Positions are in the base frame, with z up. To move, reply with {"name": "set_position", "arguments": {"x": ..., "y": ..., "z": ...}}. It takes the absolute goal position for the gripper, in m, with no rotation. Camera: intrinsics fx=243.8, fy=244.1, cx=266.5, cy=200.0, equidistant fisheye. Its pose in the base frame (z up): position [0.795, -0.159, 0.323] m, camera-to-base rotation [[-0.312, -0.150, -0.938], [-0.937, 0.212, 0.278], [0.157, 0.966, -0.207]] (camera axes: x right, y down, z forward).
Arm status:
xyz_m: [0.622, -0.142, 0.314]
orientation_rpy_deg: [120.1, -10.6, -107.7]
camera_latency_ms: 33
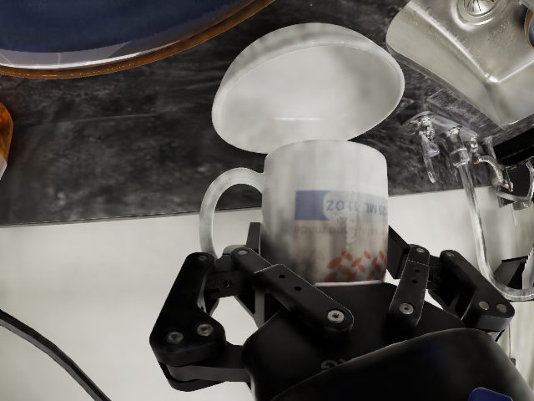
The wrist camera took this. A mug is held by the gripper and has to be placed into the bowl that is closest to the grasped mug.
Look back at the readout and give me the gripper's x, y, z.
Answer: [0.622, -0.142, 0.314]
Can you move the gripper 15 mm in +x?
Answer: {"name": "set_position", "arguments": {"x": 0.637, "y": -0.142, "z": 0.314}}
